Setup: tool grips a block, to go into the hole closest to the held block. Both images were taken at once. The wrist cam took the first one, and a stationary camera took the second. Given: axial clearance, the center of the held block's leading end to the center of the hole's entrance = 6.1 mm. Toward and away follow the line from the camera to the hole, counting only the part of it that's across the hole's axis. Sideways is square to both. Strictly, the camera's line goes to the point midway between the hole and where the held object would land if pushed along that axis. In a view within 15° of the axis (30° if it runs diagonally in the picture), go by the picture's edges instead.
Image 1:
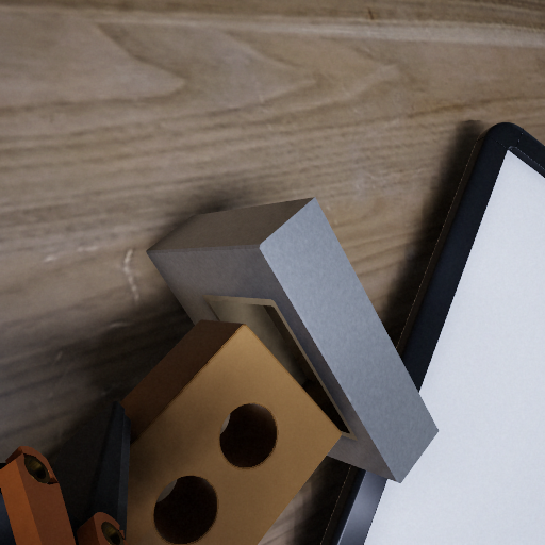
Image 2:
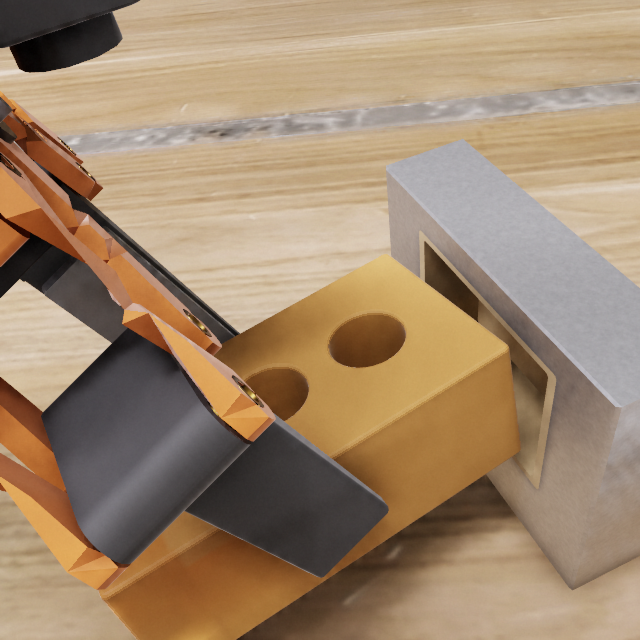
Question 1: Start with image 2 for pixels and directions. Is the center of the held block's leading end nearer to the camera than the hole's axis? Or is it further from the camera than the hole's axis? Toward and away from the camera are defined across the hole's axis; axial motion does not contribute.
nearer
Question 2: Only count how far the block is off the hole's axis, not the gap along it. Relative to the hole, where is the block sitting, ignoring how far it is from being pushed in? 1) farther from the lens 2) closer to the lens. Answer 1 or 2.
2
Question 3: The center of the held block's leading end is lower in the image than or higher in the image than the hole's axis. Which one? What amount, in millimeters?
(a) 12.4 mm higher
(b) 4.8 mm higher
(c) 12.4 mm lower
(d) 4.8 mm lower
b
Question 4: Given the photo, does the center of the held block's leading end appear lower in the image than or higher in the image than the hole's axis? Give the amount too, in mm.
higher, 4.8 mm
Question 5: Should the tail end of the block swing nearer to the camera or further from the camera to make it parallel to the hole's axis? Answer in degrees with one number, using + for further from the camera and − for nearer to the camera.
0
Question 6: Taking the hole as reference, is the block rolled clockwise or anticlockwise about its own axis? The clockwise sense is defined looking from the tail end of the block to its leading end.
anticlockwise
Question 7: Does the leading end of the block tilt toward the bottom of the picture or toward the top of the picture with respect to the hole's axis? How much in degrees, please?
up, 8°
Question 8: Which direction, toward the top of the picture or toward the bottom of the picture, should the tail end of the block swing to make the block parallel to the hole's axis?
up
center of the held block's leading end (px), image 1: (269, 373)
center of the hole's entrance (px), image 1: (276, 365)
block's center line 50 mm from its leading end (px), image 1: (167, 490)
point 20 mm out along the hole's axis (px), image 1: (238, 404)
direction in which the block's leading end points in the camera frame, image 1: [0.64, -0.68, 0.36]
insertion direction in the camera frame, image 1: [0.65, -0.59, 0.47]
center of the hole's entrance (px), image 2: (477, 356)
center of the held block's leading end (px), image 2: (452, 346)
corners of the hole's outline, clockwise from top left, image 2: (424, 239), (548, 375), (532, 479), (426, 343)
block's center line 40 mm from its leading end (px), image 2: (325, 423)
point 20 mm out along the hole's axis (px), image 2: (411, 384)
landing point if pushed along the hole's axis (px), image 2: (472, 338)
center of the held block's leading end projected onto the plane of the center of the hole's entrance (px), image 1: (281, 361)
